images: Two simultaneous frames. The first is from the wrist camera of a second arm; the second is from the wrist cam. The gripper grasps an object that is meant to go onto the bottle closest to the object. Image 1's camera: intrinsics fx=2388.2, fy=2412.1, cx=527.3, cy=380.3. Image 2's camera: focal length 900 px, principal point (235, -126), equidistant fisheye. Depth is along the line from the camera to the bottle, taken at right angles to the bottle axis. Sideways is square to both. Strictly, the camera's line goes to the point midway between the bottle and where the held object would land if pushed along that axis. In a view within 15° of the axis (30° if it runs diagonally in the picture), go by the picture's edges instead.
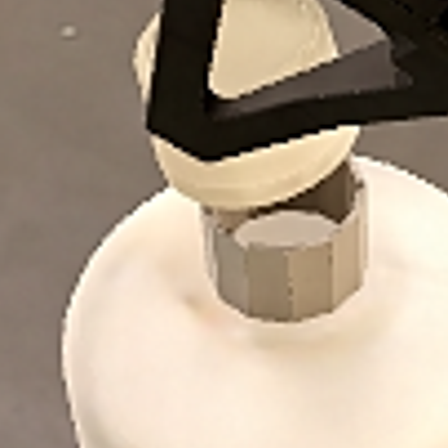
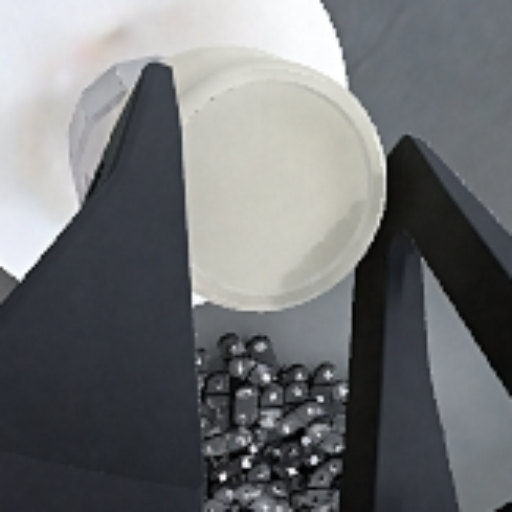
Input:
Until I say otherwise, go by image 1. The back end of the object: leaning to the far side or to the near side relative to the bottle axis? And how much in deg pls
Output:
3° to the far side
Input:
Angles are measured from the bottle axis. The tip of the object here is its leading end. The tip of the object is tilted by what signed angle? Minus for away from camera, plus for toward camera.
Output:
+3°
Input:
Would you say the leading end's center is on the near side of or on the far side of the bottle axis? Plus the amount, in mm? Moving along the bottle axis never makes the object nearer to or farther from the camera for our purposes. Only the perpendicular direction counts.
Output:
8.5 mm to the far side
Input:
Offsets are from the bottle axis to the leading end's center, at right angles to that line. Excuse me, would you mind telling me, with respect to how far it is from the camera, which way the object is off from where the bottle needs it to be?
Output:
Too far from the camera
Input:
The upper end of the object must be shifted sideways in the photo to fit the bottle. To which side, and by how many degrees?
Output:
Right, 9°
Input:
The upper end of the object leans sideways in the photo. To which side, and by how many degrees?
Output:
Left, 9°
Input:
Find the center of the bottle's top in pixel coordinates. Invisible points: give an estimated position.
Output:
(282, 190)
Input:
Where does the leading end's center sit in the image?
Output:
(260, 137)
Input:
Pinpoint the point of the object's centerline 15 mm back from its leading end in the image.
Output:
(242, 79)
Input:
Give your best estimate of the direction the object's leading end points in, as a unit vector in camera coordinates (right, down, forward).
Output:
[0.14, 0.65, 0.75]
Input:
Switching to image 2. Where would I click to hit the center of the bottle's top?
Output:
(165, 170)
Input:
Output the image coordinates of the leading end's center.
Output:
(223, 164)
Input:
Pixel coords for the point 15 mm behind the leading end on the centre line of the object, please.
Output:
(248, 179)
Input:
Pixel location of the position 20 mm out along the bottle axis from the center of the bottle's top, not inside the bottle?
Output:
(183, 212)
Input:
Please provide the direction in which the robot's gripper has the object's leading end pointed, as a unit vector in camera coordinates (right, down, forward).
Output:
[-0.26, 0.16, 0.95]
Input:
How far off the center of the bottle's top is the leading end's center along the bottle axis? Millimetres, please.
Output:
6.3 mm
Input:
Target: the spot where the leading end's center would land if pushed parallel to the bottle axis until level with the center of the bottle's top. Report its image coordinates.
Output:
(216, 152)
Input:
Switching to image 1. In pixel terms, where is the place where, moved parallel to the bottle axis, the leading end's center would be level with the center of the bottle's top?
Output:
(262, 160)
